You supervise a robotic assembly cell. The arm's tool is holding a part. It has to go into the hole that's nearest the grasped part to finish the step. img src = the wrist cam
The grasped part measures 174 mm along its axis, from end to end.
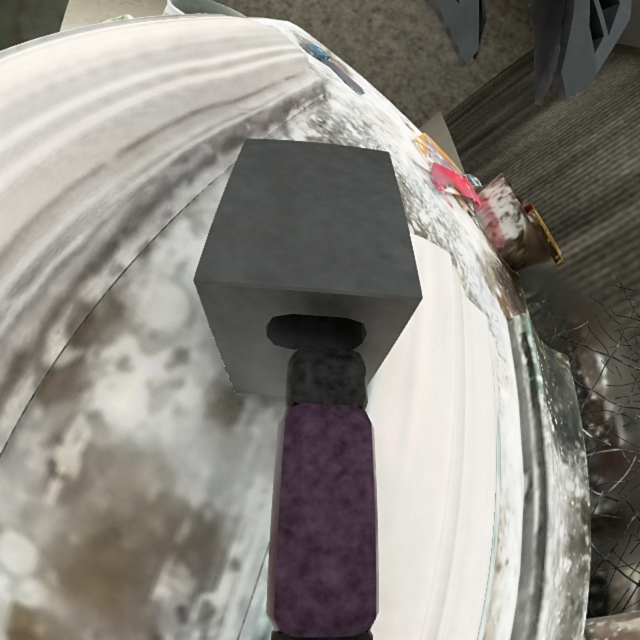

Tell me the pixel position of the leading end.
(326, 354)
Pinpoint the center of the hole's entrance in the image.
(316, 335)
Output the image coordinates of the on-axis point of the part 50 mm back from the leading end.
(322, 578)
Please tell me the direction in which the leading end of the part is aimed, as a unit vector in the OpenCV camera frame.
[0.02, -0.78, 0.63]
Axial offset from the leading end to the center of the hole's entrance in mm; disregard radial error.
1.2 mm
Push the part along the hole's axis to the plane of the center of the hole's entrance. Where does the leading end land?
(326, 350)
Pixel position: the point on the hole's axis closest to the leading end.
(315, 339)
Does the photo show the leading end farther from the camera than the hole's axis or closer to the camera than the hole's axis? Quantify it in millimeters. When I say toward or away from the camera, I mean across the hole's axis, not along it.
Farther, 7.6 mm
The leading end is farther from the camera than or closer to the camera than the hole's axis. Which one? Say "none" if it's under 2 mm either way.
Farther
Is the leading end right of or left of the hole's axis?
Right
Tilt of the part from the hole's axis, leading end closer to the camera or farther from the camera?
Farther
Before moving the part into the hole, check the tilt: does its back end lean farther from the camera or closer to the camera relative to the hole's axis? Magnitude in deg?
Closer, 7 degrees
